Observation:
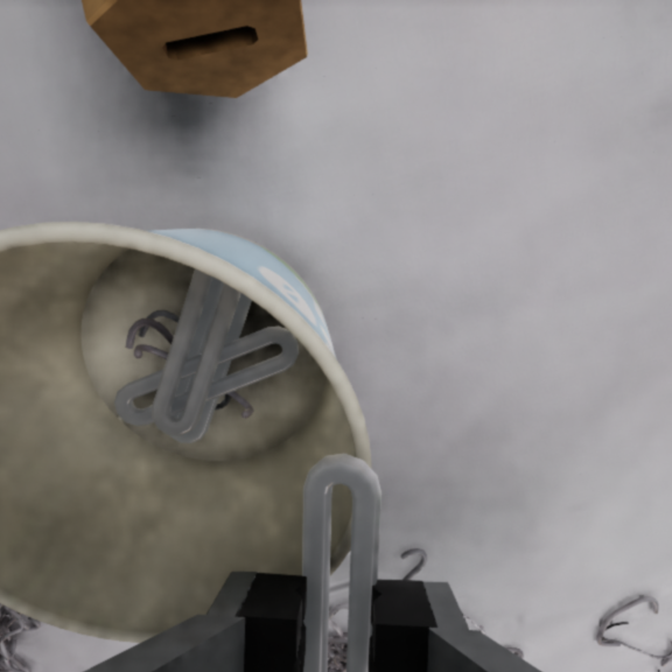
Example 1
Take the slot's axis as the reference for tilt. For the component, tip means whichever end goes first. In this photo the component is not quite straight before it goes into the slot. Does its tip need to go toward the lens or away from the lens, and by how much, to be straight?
Away from the lens, 5°
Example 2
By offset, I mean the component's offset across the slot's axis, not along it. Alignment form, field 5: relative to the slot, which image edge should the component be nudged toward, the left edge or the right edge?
Left edge
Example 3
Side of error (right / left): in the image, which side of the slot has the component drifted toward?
Right
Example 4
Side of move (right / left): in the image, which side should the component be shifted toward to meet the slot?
Left
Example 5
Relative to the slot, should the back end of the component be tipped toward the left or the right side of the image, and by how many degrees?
Toward the right side, 11 degrees
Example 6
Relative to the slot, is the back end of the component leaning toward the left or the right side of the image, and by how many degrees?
Toward the left side, 11 degrees
